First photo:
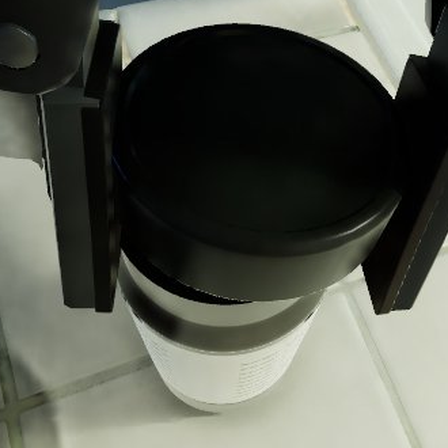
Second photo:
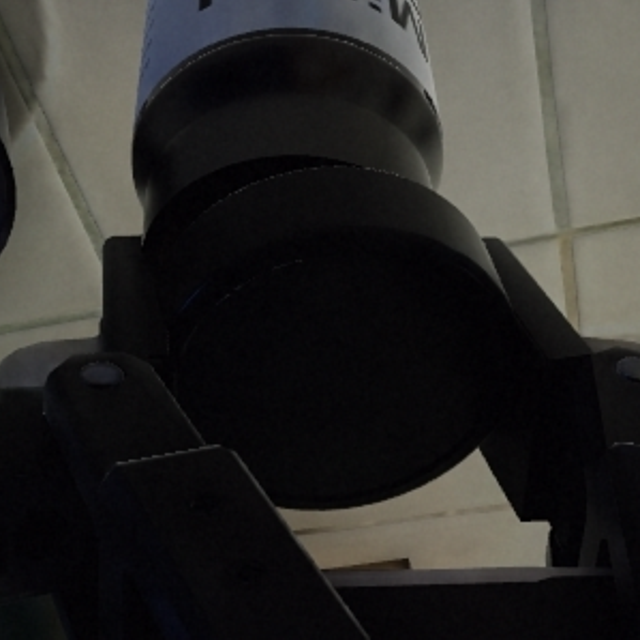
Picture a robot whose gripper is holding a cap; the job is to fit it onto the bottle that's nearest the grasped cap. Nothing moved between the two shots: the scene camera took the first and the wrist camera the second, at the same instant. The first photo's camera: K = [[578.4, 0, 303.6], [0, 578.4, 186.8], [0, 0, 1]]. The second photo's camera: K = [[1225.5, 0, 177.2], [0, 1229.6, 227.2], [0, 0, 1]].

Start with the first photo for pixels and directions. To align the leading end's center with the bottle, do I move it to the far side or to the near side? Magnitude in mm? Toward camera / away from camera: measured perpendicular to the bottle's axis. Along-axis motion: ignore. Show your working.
The first photo: leading end at [253, 177], bottle at [228, 192]
The second photo: leading end at [320, 312], bottle at [289, 270]
Let g be the gap along the axis, d the offset away from the first photo's camera, and s the offset to the right in the first photo
s ≈ 3.9 mm
In the first photo it looks 2.6 mm out along the axis: 0.47 g + 0.88 d - 0.04 s = 2.6
In the second photo it looks 5.5 mm out along the axis: 0.71 g - 0.69 d + 0.14 s = 5.5
Solving: g = 6.6 mm, d = -0.4 mm
Answer: far side, 0.4 mm

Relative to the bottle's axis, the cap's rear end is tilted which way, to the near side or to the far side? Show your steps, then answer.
If it were straight, the cap would be seen about 30° from end-on
It's seen about 39° from end-on
Its rear end leans 39 - 30 = 9° to the far side, so its leading end points to the near side
Answer: far side

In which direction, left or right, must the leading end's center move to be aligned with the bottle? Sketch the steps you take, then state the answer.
Leading end at [253, 177], bottle at [228, 192]
Gap along the axis ≈ 6.5 mm
Pushed straight on, it lands at [251, 196]
Its miss has a component of 23.1 px right
Scale that way ≈ 5.87 px/mm
Offset = 23.1 / 5.87 = 3.9 mm
Answer: left

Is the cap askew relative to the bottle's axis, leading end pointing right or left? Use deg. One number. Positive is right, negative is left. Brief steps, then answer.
Leading end at [253, 177]
10 mm back along its center line: [262, 136]
If it were straight, that would be at [257, 144]
The difference has a component of 5.0 px right
At about 6.8 px/mm, that's 5.0 / 6.8 = 0.7 mm
Its rear end leans asin(0.7 / 10) = 4° that way, so its leading end points left
Answer: -4
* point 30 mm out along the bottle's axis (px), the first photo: [232, 81]
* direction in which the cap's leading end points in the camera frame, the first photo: [-0.20, 0.60, 0.77]
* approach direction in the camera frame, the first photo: [-0.13, 0.48, 0.87]
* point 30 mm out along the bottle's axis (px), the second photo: [295, 458]
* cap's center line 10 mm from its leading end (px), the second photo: [332, 364]
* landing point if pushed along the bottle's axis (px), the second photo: [318, 276]

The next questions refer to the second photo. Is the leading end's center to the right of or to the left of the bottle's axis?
right

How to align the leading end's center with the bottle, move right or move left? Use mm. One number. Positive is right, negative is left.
-3.8

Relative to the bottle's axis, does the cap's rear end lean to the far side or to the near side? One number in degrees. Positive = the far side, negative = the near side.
-8

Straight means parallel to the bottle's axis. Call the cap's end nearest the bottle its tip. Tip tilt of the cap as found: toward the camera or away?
As found, the tip is tilted 8° away from the camera.
